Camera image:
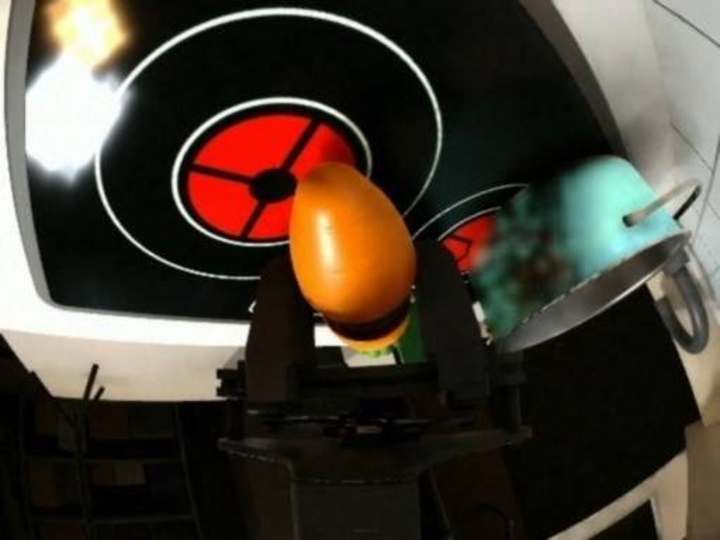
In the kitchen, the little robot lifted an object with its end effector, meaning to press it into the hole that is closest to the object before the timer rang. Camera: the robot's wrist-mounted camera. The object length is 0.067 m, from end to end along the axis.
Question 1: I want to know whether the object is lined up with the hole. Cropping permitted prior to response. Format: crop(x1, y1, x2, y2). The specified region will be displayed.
crop(180, 130, 520, 470)
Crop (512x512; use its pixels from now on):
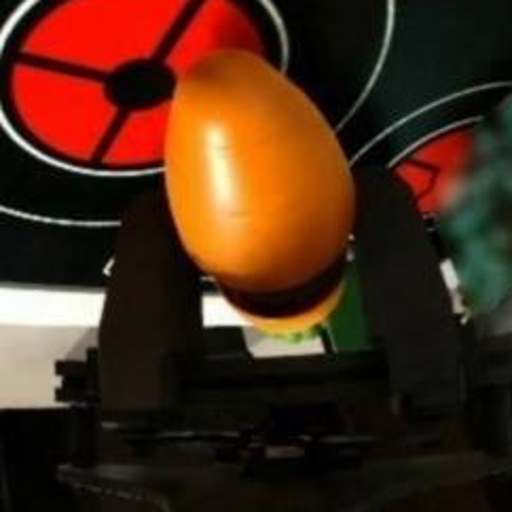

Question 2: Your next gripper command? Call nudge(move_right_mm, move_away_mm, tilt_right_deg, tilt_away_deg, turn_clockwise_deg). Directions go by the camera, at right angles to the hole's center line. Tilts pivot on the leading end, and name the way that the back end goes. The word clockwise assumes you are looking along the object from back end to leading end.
nudge(-1.6, 2.3, 0, 3, 0)
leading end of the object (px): [280, 244]
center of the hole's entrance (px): [277, 253]
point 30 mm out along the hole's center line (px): [257, 200]
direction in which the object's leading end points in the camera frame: [0.14, 0.42, 0.90]
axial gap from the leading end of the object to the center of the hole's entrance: 9.9 mm
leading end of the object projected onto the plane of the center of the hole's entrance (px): [285, 258]
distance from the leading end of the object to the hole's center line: 2.8 mm
